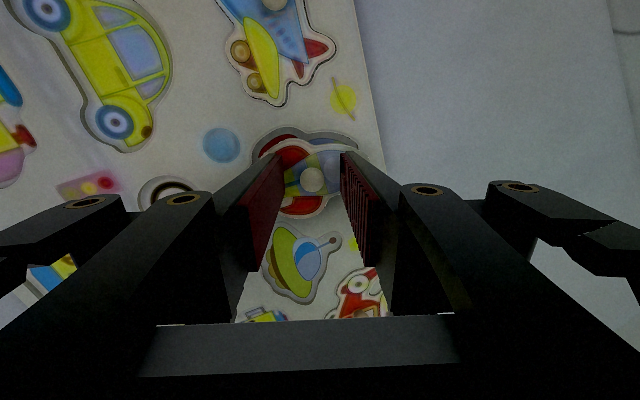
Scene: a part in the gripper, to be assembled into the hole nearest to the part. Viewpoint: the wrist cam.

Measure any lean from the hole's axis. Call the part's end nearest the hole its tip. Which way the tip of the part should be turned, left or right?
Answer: It should be turned to the left.

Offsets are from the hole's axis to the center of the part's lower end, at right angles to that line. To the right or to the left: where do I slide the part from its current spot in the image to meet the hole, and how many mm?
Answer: To the left, 3 mm

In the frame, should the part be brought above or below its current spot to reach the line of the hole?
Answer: Above

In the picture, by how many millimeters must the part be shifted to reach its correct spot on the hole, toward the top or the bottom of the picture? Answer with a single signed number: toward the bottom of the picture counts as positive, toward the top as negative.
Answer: -5 mm

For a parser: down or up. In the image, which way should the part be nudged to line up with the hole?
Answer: up
